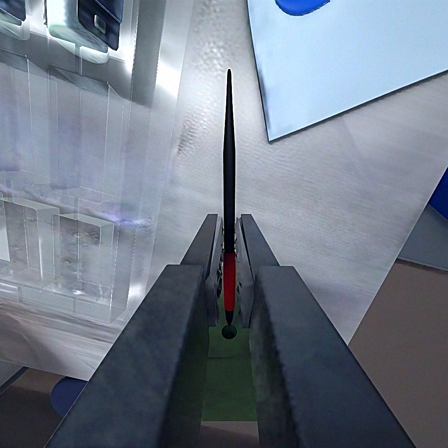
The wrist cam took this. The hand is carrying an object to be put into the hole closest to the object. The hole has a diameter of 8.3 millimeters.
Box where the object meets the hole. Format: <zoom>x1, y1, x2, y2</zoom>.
<zoom>180, 260, 280, 360</zoom>
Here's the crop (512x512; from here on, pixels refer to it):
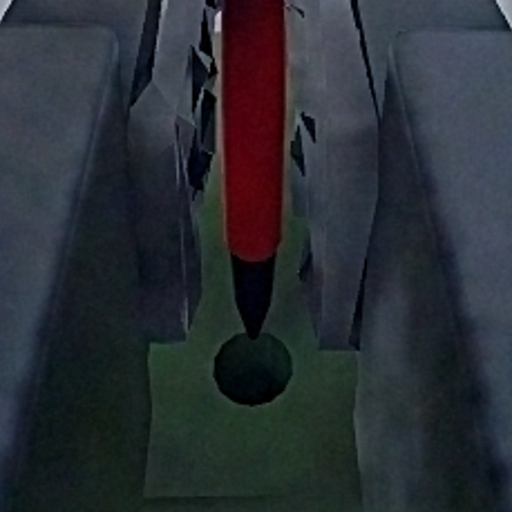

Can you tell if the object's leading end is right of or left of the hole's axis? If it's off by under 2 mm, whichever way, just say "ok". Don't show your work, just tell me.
ok

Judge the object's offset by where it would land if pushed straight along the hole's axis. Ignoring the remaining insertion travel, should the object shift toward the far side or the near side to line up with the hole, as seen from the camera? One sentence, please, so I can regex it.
It should shift toward the near side.

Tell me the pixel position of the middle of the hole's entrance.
x=252, y=366

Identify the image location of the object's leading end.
x=253, y=334

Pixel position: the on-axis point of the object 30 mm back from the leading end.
x=253, y=88

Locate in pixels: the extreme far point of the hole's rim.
x=249, y=330

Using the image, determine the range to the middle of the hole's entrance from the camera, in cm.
9.9 cm

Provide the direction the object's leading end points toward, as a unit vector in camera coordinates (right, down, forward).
[0.01, 0.96, 0.26]

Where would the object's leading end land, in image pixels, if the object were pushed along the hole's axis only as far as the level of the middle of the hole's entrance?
x=254, y=346
